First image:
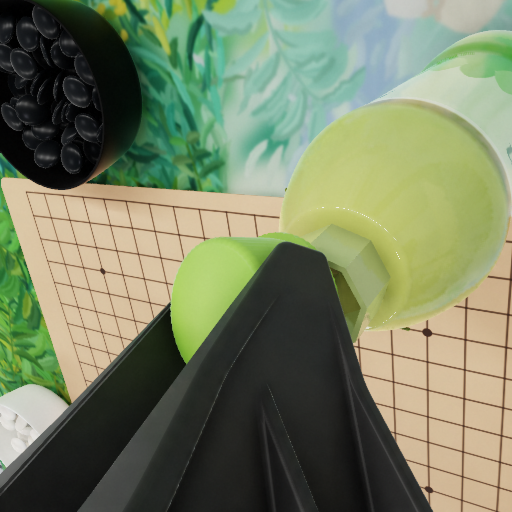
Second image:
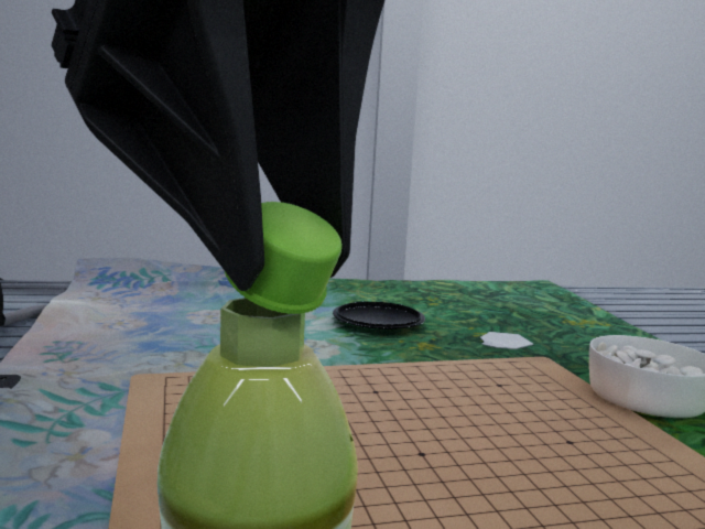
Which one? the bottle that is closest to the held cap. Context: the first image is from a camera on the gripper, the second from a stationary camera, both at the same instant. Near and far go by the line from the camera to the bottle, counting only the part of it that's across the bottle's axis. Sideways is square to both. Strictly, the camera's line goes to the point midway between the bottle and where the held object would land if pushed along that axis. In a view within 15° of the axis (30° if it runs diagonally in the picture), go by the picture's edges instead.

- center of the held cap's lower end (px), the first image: [279, 307]
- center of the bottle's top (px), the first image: [312, 302]
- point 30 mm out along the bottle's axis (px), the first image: [245, 376]
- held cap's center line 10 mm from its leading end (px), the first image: [247, 310]
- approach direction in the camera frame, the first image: [0.51, -0.42, 0.75]
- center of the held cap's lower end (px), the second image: [275, 278]
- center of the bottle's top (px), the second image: [263, 306]
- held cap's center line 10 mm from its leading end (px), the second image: [285, 252]
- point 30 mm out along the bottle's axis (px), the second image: [266, 212]
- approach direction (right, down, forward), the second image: [-0.05, 0.98, 0.20]
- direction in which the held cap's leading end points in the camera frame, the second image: [-0.37, 0.79, 0.49]
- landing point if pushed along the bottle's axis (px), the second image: [274, 309]
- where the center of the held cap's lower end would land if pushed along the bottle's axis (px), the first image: [300, 287]
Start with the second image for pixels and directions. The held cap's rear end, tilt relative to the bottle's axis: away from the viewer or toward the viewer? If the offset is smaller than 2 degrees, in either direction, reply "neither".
toward
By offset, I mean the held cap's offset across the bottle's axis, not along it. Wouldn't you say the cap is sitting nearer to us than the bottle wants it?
Yes
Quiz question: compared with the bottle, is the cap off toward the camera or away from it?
Toward it
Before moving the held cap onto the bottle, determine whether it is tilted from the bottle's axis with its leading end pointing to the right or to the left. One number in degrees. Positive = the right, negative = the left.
-17
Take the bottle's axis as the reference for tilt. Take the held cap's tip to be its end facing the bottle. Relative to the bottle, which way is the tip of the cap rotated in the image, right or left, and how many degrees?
Left, 17 degrees
